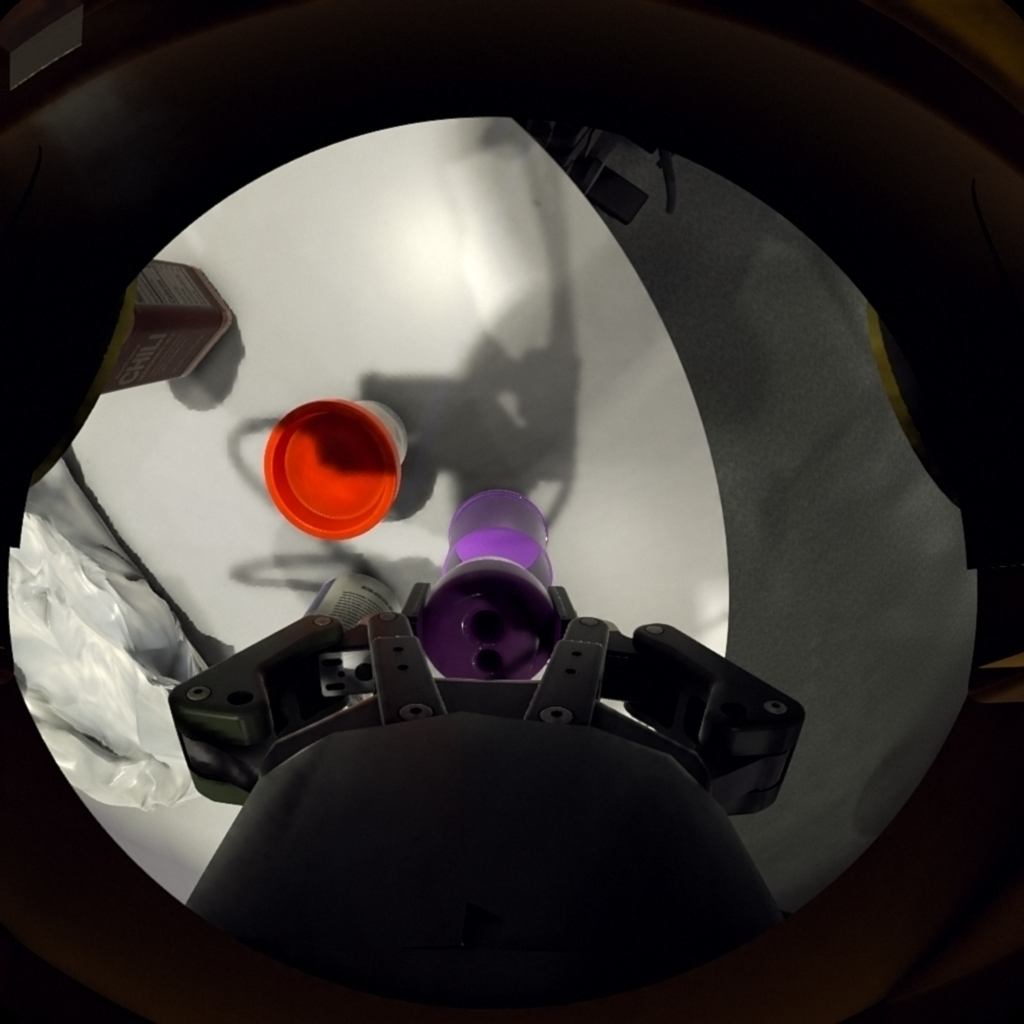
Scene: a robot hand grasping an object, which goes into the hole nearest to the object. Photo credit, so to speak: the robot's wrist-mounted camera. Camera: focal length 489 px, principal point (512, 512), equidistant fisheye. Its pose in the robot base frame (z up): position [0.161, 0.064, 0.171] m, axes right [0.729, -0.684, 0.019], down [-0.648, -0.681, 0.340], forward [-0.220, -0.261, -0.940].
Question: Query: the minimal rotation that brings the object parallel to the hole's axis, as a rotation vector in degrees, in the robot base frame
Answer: [5, -5, 0]

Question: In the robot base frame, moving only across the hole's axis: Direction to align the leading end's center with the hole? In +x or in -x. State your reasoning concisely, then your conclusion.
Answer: Move right ≈ 2.8 mm, along [0.70, -0.71, 0.00]
Move away from the camera ≈ -5.4 mm, along [-0.71, -0.70, 0.00]
x: 2.8 × 0.7 + -5.4 × -0.71 = 5.8 mm
Answer: +x

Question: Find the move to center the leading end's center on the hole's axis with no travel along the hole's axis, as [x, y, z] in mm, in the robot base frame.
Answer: [5.8, 1.8, 0.0]

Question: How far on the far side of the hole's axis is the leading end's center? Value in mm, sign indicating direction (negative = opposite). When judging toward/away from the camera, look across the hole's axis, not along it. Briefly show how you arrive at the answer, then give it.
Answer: Leading end at (489, 606), hole at (497, 578)
Gap along the axis ≈ 12.7 mm
Pushed straight in, it lands at (490, 590)
Its miss has a component of 12.1 px away from the camera
Scale that way ≈ 2.22 px/mm
Offset = 12.1 / 2.22 = 5.5 mm
Answer: 5.5

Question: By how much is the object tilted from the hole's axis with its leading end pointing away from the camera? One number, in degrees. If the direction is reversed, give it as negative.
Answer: 7

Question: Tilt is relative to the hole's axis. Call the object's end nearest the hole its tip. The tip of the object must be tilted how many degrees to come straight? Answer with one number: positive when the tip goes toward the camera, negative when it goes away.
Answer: +7°

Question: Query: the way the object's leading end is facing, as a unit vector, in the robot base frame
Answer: [-0.09, -0.08, -0.99]

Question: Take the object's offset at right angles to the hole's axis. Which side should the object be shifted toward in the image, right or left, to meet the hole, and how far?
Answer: Right, 2.8 mm

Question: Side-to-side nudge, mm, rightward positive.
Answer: 2.8 mm
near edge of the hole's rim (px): (499, 529)
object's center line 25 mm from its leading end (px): (488, 637)
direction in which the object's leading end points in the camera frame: [-0.03, -0.22, 0.97]
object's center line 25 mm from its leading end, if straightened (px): (487, 645)
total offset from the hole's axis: 6.1 mm
